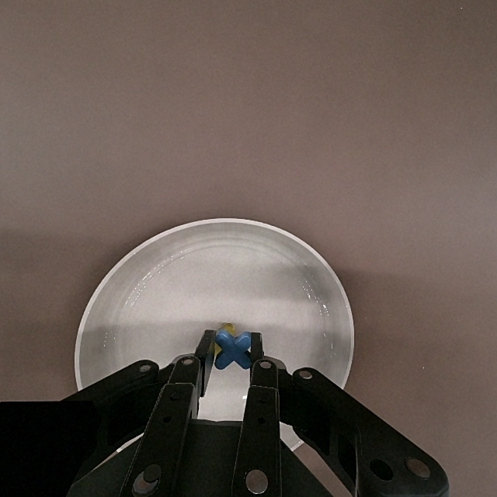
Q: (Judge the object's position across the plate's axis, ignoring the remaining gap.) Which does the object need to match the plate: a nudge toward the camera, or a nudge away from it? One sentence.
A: It needs a nudge away from the camera.
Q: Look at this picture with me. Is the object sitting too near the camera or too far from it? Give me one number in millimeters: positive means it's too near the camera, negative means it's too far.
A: +11.1 mm
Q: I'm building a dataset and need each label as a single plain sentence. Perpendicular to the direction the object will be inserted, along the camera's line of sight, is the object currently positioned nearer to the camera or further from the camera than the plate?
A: It is positioned nearer to the camera.
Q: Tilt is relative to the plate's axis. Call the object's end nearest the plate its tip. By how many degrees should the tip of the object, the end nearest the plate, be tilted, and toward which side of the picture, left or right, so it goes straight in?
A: 10° to the left
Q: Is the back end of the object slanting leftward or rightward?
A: It slants leftward.
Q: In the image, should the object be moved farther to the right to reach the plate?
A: No
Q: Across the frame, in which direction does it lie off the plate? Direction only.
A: right
